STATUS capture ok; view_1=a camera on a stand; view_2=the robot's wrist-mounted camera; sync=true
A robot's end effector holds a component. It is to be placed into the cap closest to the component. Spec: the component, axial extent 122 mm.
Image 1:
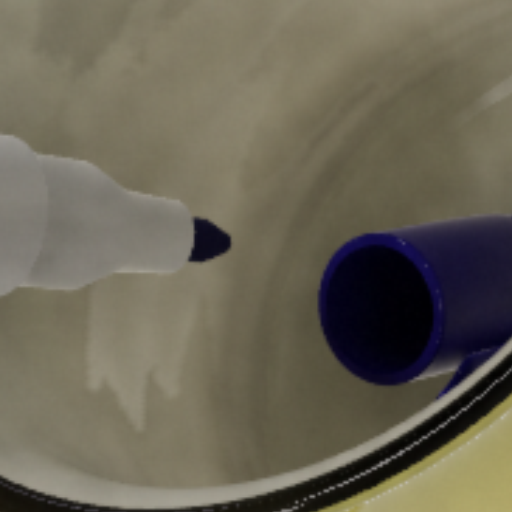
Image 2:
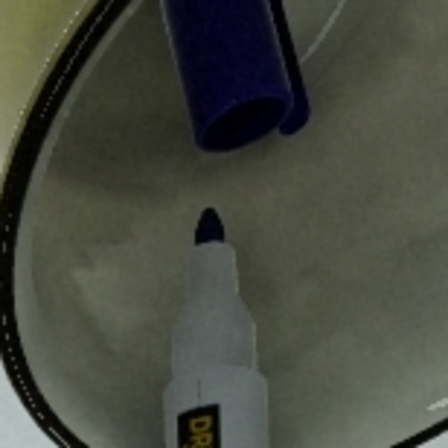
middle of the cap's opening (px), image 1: x=379, y=309
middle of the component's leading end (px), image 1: x=228, y=243
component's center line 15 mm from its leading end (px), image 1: x=110, y=229
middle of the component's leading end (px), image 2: x=208, y=208
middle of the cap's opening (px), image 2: x=244, y=124
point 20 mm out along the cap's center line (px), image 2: x=276, y=251
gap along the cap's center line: 13.3 mm
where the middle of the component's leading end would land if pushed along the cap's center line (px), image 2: x=186, y=120
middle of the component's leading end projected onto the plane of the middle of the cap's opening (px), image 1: x=306, y=229
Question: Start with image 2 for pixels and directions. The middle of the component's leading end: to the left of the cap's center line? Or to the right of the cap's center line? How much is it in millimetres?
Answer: 8.0 mm left
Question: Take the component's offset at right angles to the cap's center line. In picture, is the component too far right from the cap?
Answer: No
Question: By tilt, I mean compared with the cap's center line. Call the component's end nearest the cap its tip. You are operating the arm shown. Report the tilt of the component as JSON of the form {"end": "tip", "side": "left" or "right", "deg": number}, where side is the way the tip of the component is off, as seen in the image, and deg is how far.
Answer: {"end": "tip", "side": "right", "deg": 11}
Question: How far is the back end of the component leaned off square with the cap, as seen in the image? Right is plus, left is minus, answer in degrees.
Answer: -11°
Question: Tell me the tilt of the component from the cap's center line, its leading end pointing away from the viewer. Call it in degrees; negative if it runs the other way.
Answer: 12
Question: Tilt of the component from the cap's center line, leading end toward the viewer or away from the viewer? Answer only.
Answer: away
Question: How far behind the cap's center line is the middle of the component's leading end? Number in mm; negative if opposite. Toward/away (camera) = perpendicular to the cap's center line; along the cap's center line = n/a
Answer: -8.6
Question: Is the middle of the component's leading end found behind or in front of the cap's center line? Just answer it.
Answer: in front
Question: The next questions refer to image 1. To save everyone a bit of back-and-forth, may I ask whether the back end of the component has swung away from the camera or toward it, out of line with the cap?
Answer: Away
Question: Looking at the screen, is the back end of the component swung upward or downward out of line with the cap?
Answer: upward
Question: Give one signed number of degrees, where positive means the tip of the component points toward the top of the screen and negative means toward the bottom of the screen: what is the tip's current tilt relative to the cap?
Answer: -13
